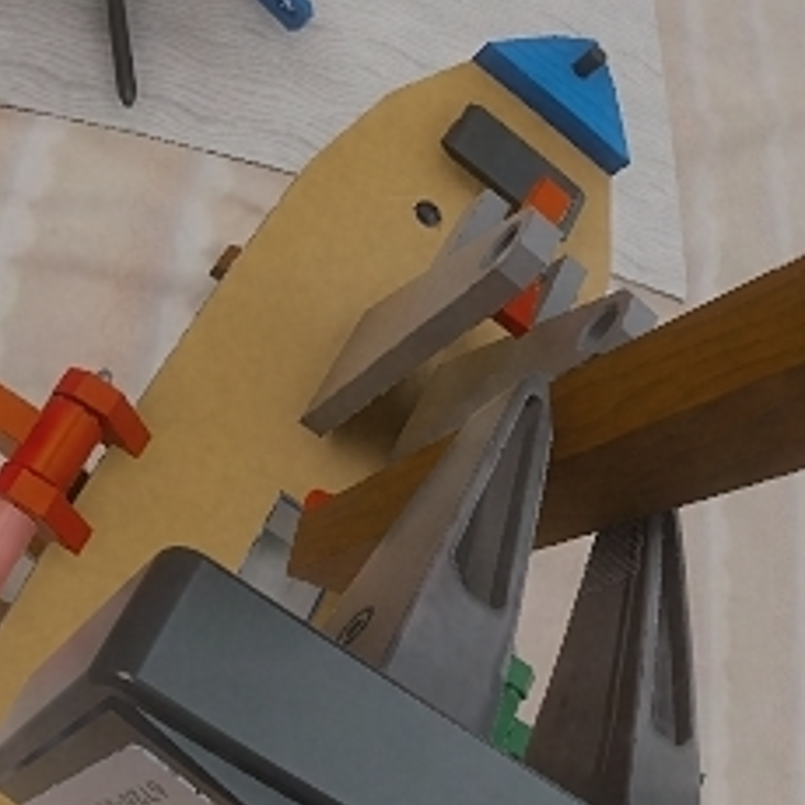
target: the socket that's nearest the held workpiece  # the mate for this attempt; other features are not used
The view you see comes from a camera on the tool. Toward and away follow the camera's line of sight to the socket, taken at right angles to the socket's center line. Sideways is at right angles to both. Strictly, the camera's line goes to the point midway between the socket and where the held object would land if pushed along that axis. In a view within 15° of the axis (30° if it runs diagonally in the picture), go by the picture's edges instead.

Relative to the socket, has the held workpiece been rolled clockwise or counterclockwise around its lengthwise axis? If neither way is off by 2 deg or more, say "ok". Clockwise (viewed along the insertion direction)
counterclockwise
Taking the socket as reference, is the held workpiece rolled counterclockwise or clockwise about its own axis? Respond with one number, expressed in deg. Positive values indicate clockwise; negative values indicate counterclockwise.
-14
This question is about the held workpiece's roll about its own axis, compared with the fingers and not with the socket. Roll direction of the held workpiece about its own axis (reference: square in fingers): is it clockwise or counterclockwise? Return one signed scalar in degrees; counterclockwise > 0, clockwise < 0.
15
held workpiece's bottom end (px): (332, 547)
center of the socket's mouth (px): (293, 563)
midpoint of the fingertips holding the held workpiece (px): (585, 438)
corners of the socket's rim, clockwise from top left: (282, 491), (354, 539), (304, 637), (228, 589)
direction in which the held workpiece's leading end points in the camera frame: [-0.50, 0.16, 0.85]
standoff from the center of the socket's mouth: 26.6 mm
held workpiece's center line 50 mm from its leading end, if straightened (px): (434, 502)
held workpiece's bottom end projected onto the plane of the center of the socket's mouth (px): (292, 565)
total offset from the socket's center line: 0.6 mm
